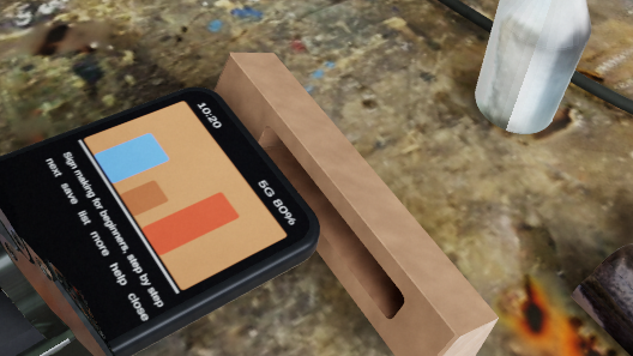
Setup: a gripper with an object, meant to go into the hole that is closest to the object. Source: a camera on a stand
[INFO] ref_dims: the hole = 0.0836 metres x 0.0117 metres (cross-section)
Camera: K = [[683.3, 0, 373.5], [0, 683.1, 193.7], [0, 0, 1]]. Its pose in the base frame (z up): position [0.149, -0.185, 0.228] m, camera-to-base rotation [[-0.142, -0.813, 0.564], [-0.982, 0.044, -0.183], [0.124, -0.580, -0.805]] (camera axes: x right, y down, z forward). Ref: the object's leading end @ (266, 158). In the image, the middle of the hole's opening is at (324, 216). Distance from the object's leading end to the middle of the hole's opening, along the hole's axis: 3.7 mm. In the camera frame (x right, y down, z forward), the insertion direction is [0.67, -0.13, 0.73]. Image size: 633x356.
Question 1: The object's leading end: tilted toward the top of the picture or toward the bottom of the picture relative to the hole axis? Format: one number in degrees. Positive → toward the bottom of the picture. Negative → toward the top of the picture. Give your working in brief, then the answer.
Leading end at (266, 158)
50 mm back along its center line: (133, 218)
If it were straight, that would be at (135, 174)
The difference has a component of 42.3 px toward the bottom of the picture
At about 3.2 px/mm, that's 42.3 / 3.2 = 13.2 mm
Its back end leans asin(13.2 / 50) = 15° that way, so its leading end points toward the top of the picture
So: -15
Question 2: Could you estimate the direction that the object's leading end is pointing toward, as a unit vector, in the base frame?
[0.48, -0.87, -0.04]
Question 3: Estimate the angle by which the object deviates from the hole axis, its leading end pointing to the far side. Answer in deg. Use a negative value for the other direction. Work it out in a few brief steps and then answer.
If it were straight, the object would be seen about 52° from end-on
It's seen about 69° from end-on
Its back end leans 69 - 52 = 17° to the far side, so its leading end points to the near side
So: -17
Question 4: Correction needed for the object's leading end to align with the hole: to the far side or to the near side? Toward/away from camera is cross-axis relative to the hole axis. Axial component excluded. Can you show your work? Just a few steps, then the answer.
Leading end at (266, 158), hole at (324, 216)
Gap along the axis ≈ 3.7 mm
Pushed straight in, it lands at (274, 157)
Its miss has a component of 40.2 px to the far side
Scale that way ≈ 1.87 px/mm
Offset = 40.2 / 1.87 = 21.5 mm
So: near side
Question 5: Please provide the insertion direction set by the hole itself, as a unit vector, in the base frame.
[0.42, -0.80, -0.42]
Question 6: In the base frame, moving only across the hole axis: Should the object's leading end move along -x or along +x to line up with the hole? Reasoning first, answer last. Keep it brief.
Move toward the bottom of the picture ≈ 23.0 mm, along [-0.81, -0.12, -0.58]
Move to the far side ≈ -21.5 mm, along [0.41, 0.59, -0.70]
x: 23.0 × -0.81 + -21.5 × 0.41 = -27.4 mm
So: -x
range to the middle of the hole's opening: 23.3 cm
